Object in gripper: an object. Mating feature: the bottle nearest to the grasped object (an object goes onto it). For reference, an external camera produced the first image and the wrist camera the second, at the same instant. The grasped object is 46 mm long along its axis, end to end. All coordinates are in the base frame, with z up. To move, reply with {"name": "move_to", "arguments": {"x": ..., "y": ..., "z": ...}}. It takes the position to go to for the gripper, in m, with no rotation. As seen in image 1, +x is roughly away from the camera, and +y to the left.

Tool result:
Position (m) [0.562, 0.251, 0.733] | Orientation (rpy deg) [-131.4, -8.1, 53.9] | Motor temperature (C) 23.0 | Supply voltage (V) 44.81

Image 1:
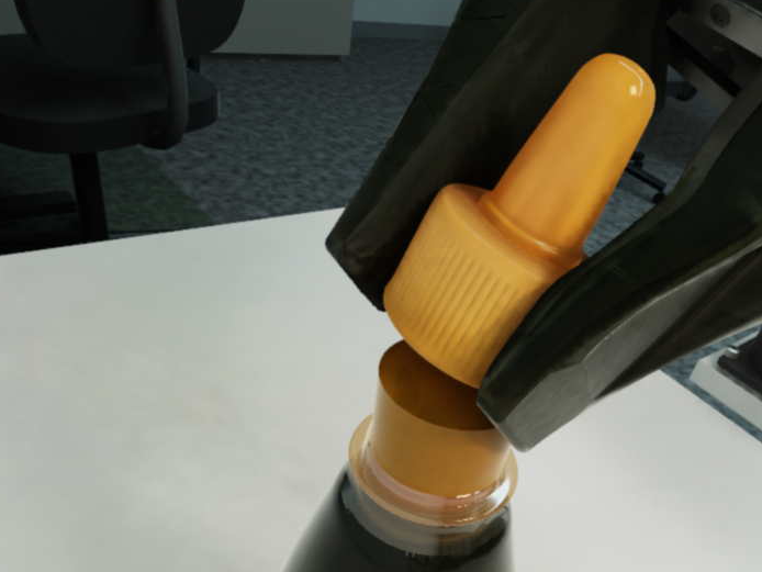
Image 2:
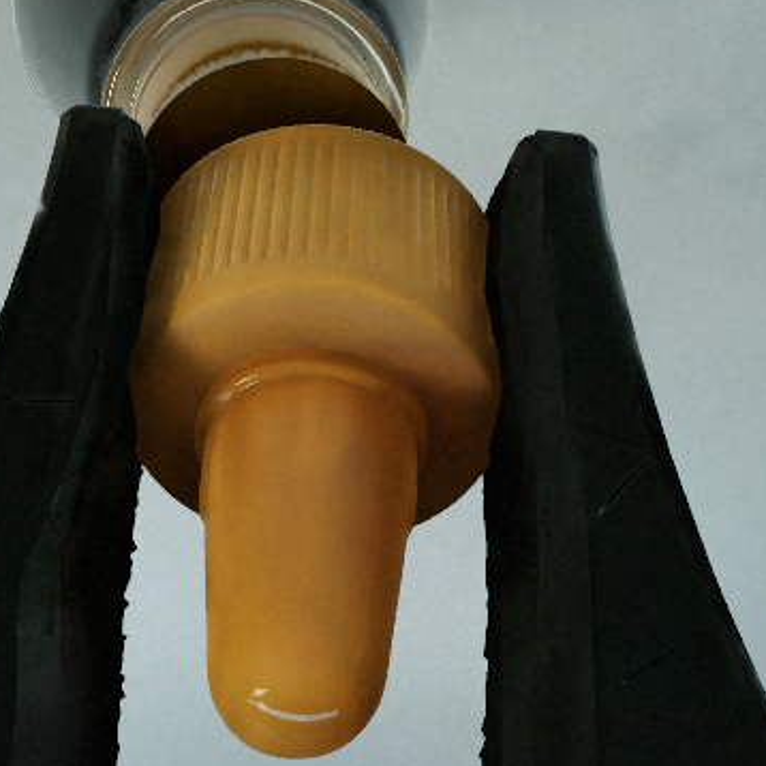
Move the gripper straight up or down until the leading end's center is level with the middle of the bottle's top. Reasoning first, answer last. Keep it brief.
Now at [0.562, 0.251, 0.733]
Move by [0.000, 0.000, -0.005]
x: 0.562 + 0.000 = 0.562
y: 0.251 + 0.000 = 0.251
z: 0.733 - 0.005 = 0.728
Answer: {"name": "move_to", "arguments": {"x": 0.562, "y": 0.251, "z": 0.728}}

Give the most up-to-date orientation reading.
[-131.4, -8.1, 53.9]
